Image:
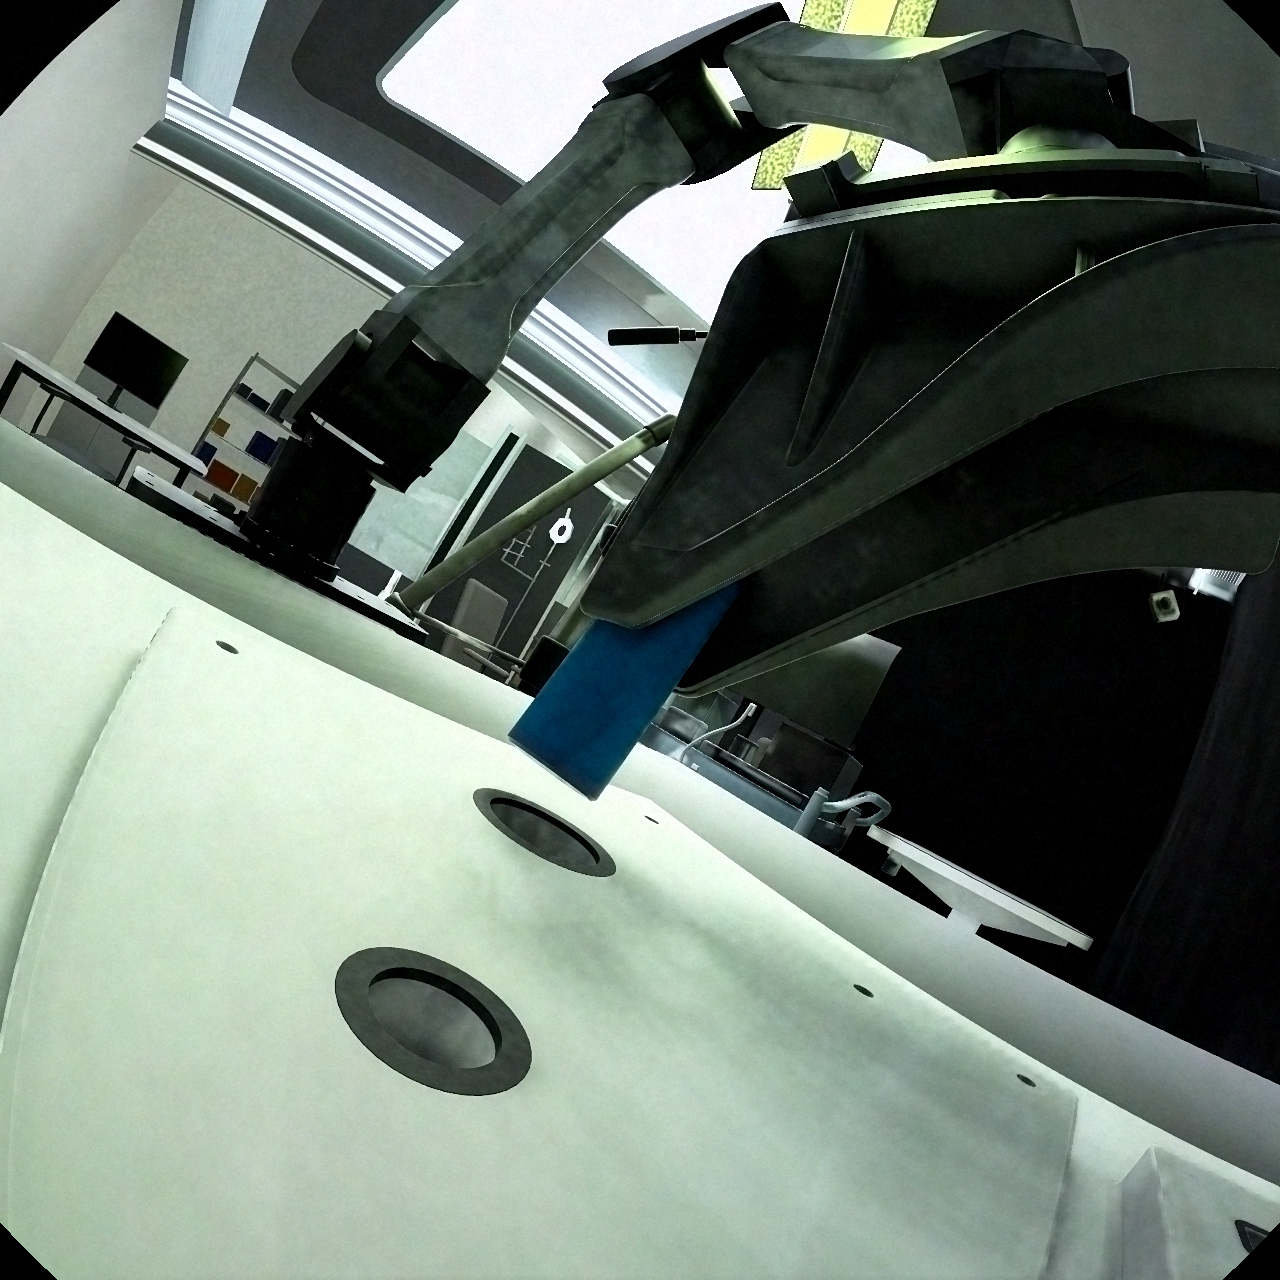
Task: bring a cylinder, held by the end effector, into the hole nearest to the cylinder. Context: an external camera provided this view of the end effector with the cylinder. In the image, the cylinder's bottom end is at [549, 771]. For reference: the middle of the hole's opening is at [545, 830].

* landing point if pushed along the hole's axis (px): [527, 809]
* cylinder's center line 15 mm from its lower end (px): [609, 689]
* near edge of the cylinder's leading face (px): [550, 769]
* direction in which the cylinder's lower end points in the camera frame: [-0.57, 0.77, -0.30]
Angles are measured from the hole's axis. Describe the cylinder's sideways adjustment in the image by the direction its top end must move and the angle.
Left, 7°
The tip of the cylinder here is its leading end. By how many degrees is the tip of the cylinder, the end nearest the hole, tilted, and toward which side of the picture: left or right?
7° to the left
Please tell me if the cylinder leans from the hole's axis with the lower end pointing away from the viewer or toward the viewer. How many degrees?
13 deg toward
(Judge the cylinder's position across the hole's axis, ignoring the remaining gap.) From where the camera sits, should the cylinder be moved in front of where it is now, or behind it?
in front
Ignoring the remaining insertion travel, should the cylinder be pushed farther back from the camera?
No.
